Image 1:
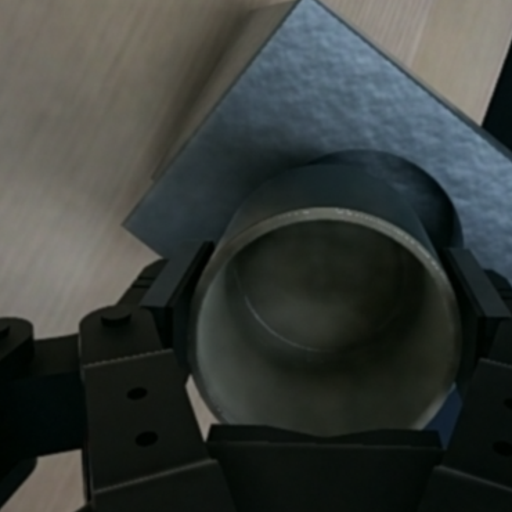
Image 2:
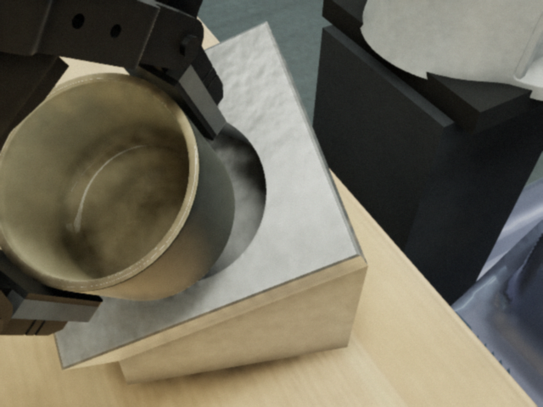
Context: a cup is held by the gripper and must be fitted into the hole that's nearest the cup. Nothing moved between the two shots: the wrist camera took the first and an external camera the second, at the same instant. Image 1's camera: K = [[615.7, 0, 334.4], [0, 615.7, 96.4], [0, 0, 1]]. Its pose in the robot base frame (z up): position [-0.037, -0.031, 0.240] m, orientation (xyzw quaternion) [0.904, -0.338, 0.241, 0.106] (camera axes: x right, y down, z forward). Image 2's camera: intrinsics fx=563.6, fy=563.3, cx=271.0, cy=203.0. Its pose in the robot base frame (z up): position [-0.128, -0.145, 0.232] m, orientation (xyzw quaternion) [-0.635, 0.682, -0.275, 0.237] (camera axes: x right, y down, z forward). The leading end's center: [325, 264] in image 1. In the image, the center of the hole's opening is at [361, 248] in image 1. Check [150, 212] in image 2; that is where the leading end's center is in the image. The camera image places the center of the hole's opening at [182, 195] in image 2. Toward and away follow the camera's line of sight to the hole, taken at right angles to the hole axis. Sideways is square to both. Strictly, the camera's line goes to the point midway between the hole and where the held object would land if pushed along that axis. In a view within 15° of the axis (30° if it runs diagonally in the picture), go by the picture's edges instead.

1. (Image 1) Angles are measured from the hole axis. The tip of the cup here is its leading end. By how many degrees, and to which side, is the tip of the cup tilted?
4° to the left
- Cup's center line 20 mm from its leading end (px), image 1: [325, 299]
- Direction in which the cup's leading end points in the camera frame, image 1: [-0.01, -0.14, 0.99]
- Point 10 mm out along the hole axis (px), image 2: [170, 189]
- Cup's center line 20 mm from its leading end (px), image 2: [122, 195]
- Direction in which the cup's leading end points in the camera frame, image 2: [0.19, 0.24, 0.95]
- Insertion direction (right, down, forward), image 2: [0.22, 0.19, 0.96]
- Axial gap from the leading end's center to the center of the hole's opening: 13 mm
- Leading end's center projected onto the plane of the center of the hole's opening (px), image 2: [166, 218]
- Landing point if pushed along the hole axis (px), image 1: [329, 246]
